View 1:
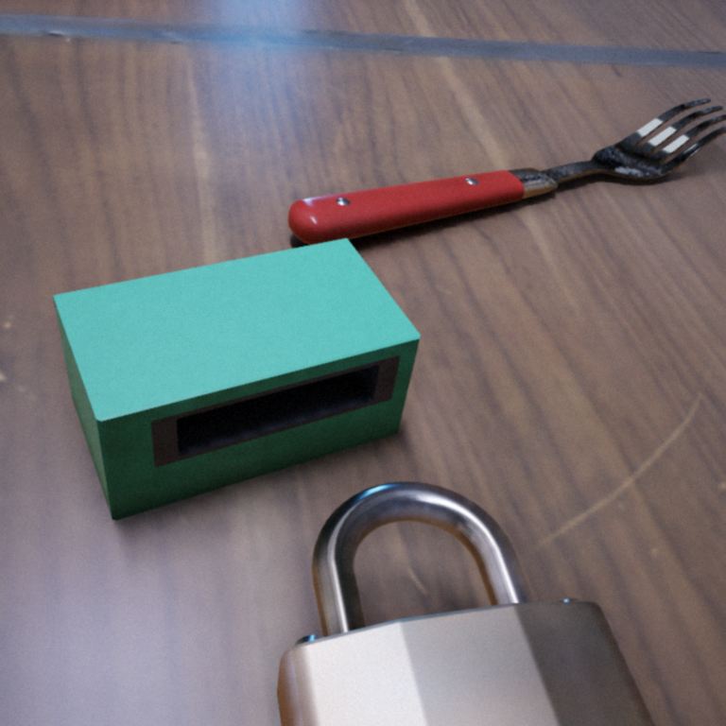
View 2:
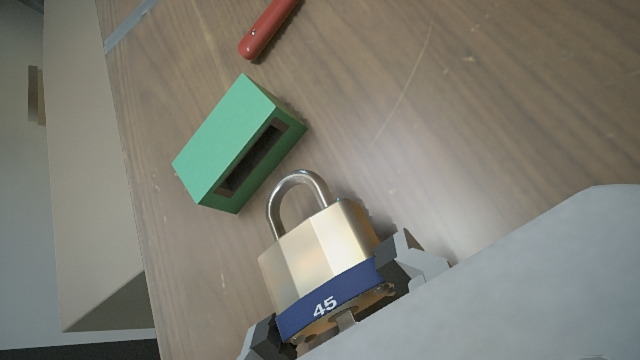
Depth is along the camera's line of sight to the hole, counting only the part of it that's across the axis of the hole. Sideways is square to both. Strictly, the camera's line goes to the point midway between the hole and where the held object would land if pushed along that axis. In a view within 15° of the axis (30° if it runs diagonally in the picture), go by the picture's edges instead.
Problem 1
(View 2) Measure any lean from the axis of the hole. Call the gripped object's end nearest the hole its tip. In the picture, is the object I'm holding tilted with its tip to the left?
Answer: No
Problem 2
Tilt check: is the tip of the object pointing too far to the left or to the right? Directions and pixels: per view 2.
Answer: right
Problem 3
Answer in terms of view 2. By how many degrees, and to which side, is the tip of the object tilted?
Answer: 14° to the right
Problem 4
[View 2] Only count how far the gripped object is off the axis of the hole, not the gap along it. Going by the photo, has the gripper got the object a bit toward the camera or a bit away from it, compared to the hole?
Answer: A bit toward the camera, 8.6 mm.
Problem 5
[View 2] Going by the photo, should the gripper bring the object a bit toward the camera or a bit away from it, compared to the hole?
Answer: A bit away from the camera, 8.6 mm.
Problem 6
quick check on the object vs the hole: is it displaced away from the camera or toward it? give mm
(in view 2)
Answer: toward the camera, 8.6 mm
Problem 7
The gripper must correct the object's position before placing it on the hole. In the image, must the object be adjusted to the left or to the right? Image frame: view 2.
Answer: To the left
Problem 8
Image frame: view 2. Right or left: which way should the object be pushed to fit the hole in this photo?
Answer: It should be pushed to the left.
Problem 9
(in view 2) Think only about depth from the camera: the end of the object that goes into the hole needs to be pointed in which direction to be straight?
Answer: Away from the camera
